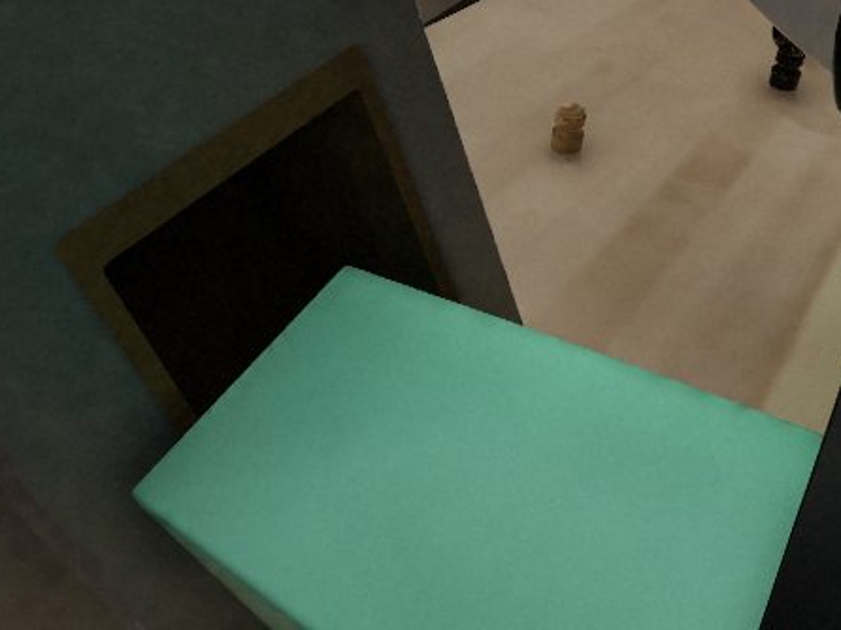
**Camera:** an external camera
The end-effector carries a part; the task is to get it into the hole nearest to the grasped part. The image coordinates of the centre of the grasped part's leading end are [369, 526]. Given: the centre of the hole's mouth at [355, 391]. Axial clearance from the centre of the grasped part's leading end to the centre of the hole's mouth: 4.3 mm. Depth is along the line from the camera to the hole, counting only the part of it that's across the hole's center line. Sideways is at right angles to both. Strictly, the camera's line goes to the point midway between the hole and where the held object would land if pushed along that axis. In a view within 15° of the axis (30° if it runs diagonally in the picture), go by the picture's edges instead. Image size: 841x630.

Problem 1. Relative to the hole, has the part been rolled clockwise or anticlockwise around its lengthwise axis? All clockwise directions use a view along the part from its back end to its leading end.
Anticlockwise
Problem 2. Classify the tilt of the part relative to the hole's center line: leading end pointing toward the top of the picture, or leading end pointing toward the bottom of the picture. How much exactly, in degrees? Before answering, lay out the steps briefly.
Leading end at [369, 526]
20 mm back along its center line: [473, 589]
If it were straight, that would be at [471, 591]
The difference has a component of 2.1 px toward the top of the picture
At about 8.37 px/mm, that's 2.1 / 8.37 = 0.3 mm
Its back end leans asin(0.3 / 20) = 1° that way, so its leading end points toward the bottom of the picture
Final answer: 1° down
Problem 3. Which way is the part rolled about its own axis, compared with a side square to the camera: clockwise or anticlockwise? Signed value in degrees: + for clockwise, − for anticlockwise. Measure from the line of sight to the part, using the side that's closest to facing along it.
+12
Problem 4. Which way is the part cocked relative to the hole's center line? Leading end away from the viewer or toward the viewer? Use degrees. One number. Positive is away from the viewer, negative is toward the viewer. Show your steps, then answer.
Leading end at [369, 526]
20 mm back along its center line: [473, 589]
If it were straight, that would be at [471, 591]
The difference has a component of 1.0 px away from the viewer
At about 4.12 px/mm, that's 1.0 / 4.12 = 0.2 mm
Its back end leans asin(0.2 / 20) = 1° that way, so its leading end points toward the viewer
Final answer: -1
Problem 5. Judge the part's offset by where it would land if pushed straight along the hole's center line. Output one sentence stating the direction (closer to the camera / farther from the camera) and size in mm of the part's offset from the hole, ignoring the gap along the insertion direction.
The part is 12.3 mm farther from the camera.
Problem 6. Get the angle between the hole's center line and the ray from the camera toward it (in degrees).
47
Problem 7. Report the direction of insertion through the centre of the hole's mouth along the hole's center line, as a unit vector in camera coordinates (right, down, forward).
[-0.76, -0.18, 0.62]
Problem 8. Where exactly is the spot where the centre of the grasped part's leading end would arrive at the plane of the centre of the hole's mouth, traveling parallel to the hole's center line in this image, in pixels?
[350, 514]
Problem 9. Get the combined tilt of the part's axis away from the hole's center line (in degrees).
1
